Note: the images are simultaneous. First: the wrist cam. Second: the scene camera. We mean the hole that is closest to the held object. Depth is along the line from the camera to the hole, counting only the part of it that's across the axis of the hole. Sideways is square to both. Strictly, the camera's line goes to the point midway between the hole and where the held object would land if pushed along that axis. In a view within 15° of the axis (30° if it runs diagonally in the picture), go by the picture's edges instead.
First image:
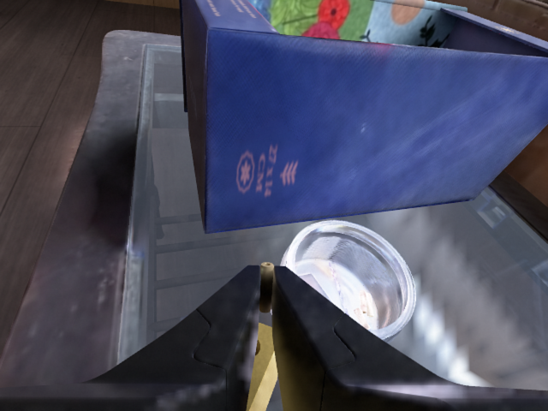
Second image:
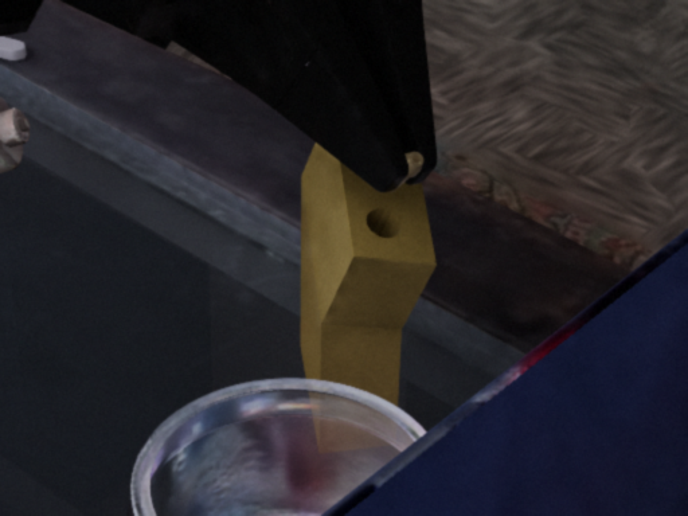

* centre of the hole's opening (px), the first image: [247, 346]
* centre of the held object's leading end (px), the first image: [264, 309]
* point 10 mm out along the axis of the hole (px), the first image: [248, 326]
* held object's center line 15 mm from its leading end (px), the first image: [267, 266]
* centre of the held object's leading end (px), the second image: [388, 185]
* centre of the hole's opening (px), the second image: [383, 223]
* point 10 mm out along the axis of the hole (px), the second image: [395, 198]
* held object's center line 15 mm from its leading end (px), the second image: [415, 159]
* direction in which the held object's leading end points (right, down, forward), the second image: [-0.40, 0.37, 0.84]
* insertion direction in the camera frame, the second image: [-0.28, 0.59, 0.76]
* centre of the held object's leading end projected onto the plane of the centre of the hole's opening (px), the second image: [367, 228]
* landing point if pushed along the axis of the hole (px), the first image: [262, 346]
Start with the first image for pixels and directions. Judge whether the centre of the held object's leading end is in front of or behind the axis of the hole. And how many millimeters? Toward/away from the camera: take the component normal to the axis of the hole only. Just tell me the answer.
behind, 0.4 mm
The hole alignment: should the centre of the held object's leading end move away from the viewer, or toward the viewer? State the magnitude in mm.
toward, 0.4 mm
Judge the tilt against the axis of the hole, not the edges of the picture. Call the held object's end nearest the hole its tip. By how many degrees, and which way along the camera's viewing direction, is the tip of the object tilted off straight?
15.5° toward the camera
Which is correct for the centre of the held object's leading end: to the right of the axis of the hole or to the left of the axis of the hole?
right
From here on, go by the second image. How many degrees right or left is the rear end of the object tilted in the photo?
12.2° right.
